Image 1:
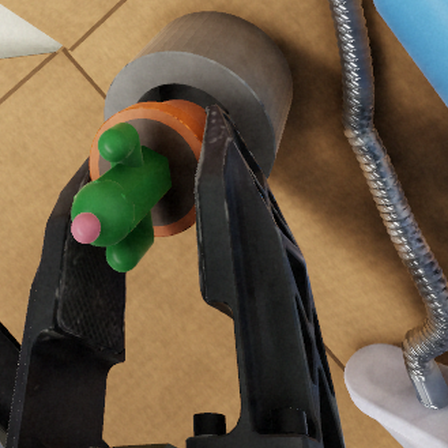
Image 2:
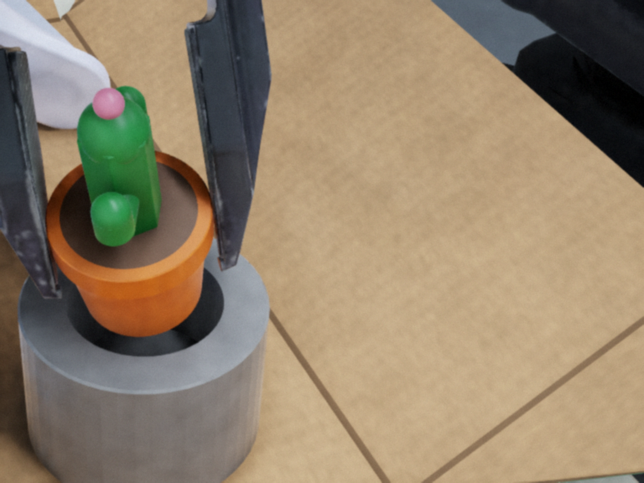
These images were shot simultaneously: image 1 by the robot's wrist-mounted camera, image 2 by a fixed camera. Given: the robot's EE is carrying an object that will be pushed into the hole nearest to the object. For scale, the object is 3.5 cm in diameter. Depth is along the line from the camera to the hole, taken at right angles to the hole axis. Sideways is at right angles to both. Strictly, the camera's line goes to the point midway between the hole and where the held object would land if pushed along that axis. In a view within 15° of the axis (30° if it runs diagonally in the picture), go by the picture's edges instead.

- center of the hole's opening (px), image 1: [183, 134]
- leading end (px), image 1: [181, 141]
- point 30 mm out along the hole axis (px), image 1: [149, 191]
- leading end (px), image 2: [143, 286]
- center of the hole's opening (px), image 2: [145, 300]
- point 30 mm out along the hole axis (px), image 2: [145, 198]
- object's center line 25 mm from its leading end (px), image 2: [131, 223]
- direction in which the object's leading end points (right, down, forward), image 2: [-0.02, 0.57, 0.82]
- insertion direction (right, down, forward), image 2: [-0.10, 0.77, 0.63]
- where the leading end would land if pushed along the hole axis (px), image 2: [143, 300]
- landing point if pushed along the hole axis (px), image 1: [185, 134]
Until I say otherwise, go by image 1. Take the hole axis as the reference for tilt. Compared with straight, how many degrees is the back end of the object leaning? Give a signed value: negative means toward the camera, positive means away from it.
-14°
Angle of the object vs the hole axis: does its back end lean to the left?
yes
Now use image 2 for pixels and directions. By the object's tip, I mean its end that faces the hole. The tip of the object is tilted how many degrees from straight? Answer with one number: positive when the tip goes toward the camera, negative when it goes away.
-15°
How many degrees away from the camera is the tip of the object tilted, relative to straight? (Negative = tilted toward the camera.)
15°
